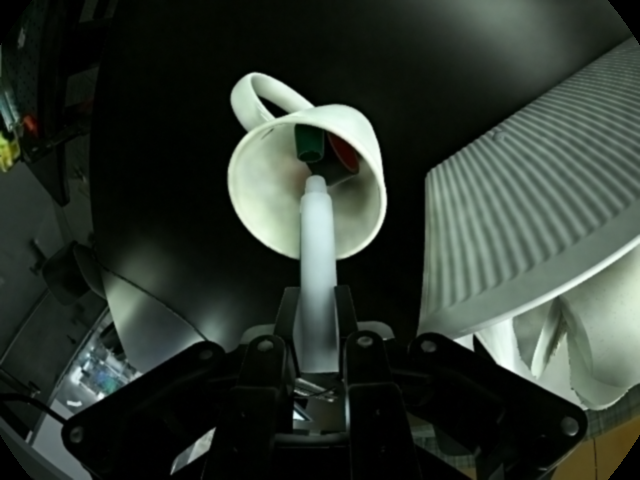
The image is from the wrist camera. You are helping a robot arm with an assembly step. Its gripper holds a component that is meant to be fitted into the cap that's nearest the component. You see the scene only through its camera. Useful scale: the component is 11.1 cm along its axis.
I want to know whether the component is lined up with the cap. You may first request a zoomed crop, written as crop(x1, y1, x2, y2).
crop(250, 140, 360, 250)
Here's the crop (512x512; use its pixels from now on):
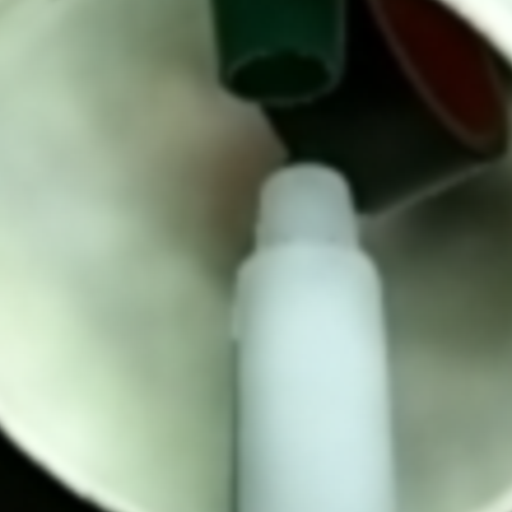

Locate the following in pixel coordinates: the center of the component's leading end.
(304, 148)

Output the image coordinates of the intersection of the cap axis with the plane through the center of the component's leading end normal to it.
(282, 138)

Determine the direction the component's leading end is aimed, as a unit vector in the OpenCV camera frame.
[-0.03, -0.90, 0.44]

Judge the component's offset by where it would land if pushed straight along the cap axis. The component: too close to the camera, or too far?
Too far

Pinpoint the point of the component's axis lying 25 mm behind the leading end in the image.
(308, 306)

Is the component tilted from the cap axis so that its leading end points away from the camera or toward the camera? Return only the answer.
Away

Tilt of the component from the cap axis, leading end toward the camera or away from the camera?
Away

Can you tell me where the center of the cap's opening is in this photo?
(281, 77)

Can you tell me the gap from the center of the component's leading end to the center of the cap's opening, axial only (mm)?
8.8 mm

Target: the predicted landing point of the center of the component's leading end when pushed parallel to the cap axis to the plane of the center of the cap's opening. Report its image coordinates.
(302, 89)

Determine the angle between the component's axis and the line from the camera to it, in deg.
49 degrees
